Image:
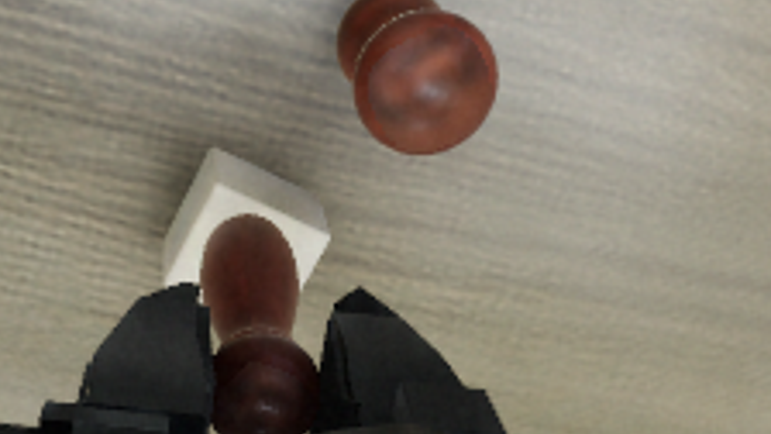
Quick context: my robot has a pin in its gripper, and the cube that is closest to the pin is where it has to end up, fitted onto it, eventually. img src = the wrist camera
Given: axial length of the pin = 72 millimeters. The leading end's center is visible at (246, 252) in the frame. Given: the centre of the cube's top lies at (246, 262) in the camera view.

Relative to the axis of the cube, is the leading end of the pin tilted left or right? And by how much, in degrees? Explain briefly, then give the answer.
Leading end at (246, 252)
50 mm back along its center line: (257, 354)
If it were straight, that would be at (258, 366)
The difference has a component of 0.3 px left
At about 6.19 px/mm, that's 0.3 / 6.19 = 0.0 mm
Its back end leans asin(0.0 / 50) = 0° that way
So: 0 degrees

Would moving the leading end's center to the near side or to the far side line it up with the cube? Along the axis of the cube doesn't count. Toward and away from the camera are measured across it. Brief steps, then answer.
Leading end at (246, 252), cube at (246, 262)
Gap along the axis ≈ 27.5 mm
Pushed straight on, it lands at (241, 207)
Its miss has a component of 56.1 px to the near side
Scale that way ≈ 4.13 px/mm
Offset = 56.1 / 4.13 = 13.6 mm
So: Far side

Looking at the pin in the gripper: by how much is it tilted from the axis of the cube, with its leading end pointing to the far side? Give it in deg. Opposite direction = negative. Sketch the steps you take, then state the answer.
If it were straight, the pin would be seen about 22° from end-on
It's seen about 19° from end-on
Its back end leans 22 - 19 = 3° to the near side, so its leading end points to the far side
So: 3
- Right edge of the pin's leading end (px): (288, 247)
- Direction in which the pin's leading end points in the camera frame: [0.02, -0.42, 0.91]
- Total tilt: 3 degrees
